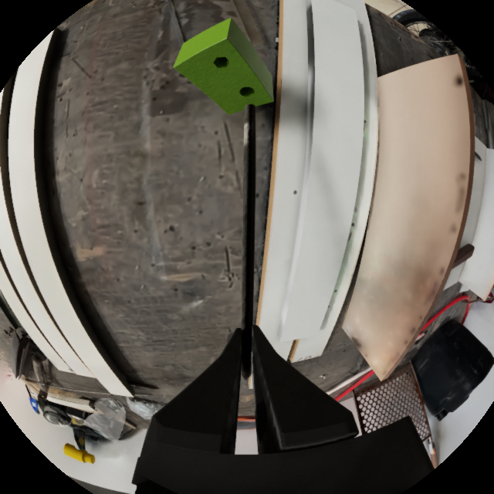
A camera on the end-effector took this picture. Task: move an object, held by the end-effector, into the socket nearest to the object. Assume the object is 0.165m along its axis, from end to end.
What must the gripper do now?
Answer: Shift the object 2.3 mm to the left and 6.3 mm further from the camera. Then guide it straight in.

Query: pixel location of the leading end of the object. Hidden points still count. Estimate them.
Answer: (250, 107)

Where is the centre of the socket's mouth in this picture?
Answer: (247, 91)

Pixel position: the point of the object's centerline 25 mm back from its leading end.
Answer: (249, 140)

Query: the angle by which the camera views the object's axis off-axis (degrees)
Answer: 50.6

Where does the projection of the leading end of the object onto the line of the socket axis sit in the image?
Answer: (246, 113)

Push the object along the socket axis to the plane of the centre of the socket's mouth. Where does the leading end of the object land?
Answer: (250, 85)
